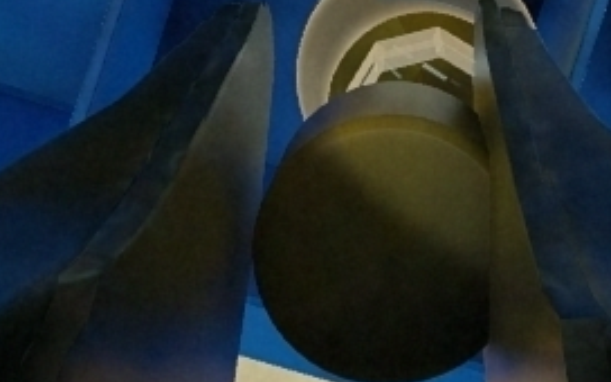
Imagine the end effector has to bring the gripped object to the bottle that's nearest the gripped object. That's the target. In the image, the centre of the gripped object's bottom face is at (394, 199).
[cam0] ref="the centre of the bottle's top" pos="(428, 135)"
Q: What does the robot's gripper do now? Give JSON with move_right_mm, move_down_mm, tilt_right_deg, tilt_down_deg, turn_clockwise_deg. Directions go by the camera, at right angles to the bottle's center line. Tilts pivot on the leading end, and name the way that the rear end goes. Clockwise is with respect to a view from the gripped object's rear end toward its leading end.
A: {"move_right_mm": 3.9, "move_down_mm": -6.5, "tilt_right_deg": 1, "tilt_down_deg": -1, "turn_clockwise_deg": 0}
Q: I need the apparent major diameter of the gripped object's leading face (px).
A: 242 px
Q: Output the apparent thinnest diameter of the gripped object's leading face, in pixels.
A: 236 px
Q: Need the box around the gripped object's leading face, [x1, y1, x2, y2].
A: [273, 80, 513, 318]
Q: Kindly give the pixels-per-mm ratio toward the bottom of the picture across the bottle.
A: 8.7
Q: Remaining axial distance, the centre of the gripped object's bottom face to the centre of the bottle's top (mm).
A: Can't tell exactly from nearly end-on: about 0 to 16 mm. A look from the side would help.
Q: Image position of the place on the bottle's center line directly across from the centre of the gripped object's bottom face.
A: (429, 141)
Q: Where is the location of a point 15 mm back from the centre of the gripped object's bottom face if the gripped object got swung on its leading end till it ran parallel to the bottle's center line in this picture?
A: (394, 239)
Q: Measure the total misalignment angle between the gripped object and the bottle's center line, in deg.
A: 1.4°
